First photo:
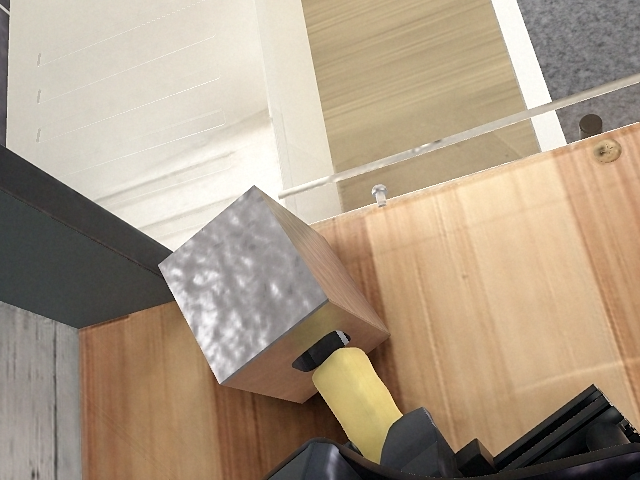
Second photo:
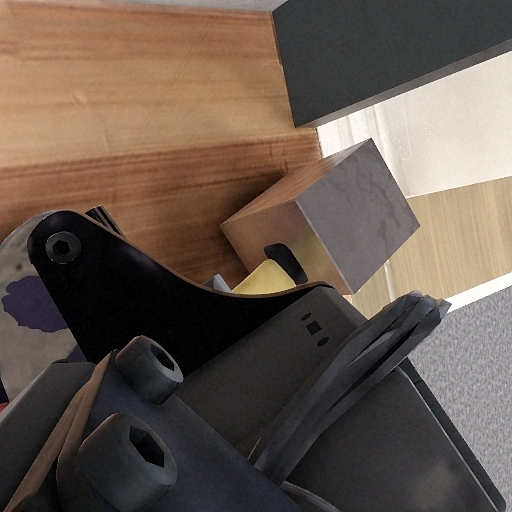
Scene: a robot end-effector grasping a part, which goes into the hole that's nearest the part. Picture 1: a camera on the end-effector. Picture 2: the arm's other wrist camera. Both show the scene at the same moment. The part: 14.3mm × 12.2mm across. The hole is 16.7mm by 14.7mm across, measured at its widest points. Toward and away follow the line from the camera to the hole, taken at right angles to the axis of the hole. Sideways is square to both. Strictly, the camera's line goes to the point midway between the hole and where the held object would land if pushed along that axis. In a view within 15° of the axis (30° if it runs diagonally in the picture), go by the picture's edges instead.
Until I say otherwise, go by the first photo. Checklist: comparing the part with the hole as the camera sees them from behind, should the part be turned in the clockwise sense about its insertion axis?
Yes

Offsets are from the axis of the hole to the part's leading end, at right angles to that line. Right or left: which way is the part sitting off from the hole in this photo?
right
